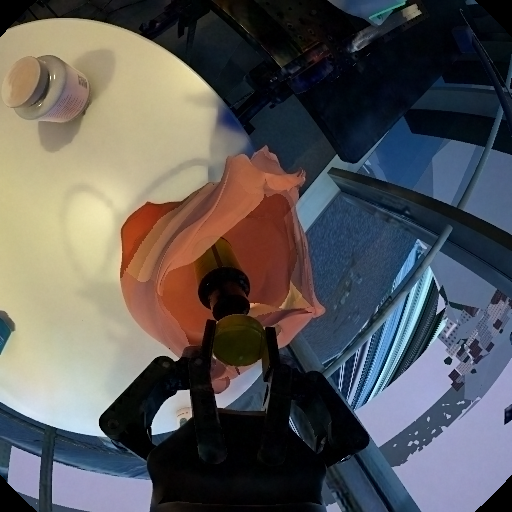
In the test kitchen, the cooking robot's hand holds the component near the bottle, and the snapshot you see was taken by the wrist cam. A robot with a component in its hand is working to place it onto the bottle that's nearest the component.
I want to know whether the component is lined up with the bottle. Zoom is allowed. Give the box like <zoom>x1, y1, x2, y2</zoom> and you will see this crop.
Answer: <zoom>180, 260, 280, 360</zoom>
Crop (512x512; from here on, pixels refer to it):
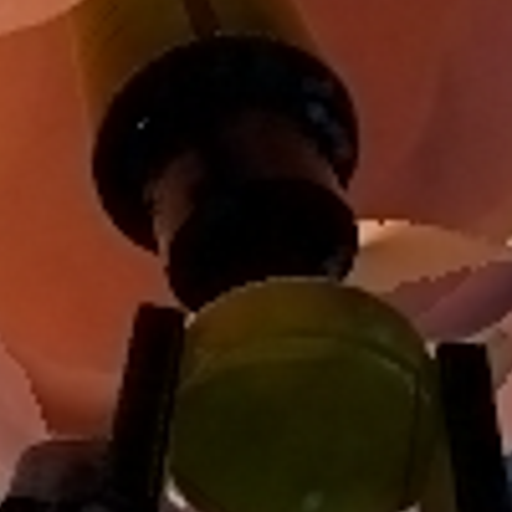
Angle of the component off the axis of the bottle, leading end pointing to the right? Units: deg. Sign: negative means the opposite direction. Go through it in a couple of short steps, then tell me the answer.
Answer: Leading end at (301, 382)
10 mm back along its center line: (301, 426)
If it were straight, that would be at (319, 430)
The difference has a component of 15.2 px to the left
At about 6.9 px/mm, that's 15.2 / 6.9 = 2.2 mm
Its tail end leans asin(2.2 / 10) = 13° that way, so its leading end points to the right
Answer: 13
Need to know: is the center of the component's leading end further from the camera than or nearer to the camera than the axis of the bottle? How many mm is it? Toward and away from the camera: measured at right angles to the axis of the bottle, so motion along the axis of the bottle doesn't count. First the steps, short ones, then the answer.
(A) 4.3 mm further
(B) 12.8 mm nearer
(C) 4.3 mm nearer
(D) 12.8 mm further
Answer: Leading end at (301, 382), bottle at (264, 256)
Gap along the axis ≈ 24.8 mm
Pushed straight on, it lands at (263, 276)
Its miss has a component of 18.9 px further from the camera
Scale that way ≈ 4.4 px/mm
Offset = 18.9 / 4.4 = 4.3 mm
Answer: A
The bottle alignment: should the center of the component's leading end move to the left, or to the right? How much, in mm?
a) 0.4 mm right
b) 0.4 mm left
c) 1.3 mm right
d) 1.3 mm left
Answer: c
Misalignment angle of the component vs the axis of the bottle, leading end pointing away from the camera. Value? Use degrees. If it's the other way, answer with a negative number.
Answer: 10
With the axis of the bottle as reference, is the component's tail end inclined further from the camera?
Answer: No
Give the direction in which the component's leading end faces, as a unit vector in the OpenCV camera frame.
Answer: [-0.06, -0.36, 0.93]
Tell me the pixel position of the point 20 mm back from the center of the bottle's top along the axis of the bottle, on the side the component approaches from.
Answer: (294, 340)
